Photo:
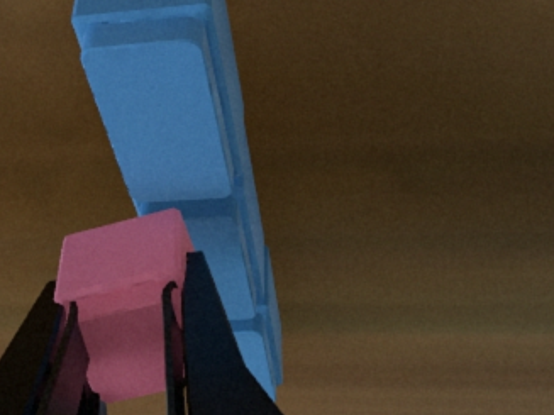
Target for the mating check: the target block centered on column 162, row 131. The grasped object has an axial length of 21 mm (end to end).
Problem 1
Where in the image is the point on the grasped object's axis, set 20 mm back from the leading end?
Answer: (135, 351)
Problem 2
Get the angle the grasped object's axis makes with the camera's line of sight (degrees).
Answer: 38°
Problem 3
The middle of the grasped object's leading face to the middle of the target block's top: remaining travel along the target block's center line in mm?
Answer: 9 mm
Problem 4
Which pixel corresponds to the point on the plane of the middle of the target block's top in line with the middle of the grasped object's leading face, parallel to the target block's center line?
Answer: (142, 220)
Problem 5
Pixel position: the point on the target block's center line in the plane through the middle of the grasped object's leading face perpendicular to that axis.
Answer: (158, 182)
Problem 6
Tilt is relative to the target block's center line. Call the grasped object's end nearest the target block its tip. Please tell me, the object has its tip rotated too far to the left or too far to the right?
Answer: Too far to the left.
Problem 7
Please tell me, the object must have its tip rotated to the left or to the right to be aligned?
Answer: To the right.
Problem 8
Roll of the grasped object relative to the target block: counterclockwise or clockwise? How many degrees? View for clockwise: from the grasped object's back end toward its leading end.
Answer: Counterclockwise, 8°
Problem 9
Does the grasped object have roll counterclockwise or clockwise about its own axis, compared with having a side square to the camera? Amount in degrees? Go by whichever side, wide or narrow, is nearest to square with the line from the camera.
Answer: Counterclockwise, 20°
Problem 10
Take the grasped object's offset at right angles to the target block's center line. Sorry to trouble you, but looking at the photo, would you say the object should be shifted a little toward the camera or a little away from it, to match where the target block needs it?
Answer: toward
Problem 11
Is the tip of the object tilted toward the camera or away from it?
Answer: away
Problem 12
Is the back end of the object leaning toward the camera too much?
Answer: Yes
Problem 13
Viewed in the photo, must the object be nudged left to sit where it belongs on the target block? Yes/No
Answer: No
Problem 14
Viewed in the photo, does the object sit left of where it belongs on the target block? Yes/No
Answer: Yes
